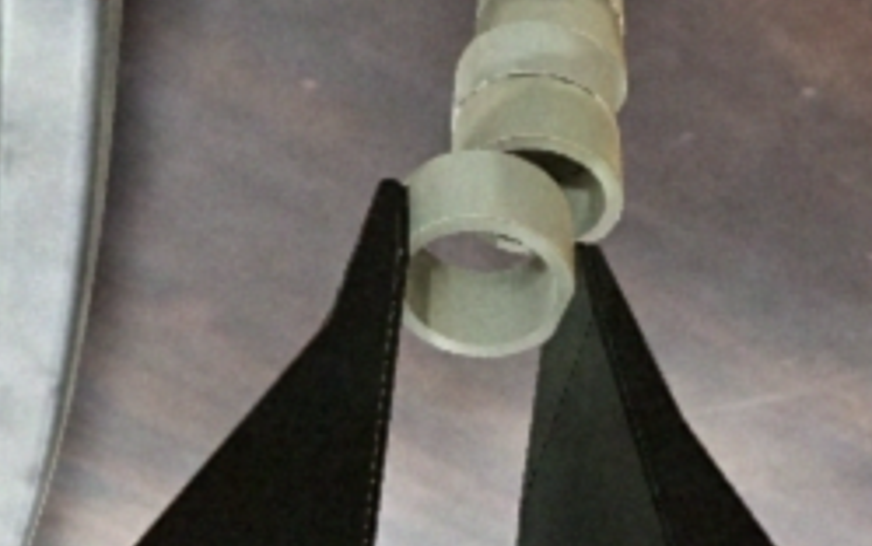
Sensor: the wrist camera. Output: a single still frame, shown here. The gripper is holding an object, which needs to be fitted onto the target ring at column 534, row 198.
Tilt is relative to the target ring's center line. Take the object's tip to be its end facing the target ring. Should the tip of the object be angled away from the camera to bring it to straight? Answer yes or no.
no

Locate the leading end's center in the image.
(481, 218)

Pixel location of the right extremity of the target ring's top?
(623, 205)

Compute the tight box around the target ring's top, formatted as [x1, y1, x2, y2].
[448, 136, 623, 257]

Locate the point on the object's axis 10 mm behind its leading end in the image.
(479, 287)

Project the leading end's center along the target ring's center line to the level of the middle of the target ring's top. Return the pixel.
(483, 194)

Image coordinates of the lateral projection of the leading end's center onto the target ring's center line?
(534, 222)

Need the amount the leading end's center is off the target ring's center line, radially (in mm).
6.3 mm
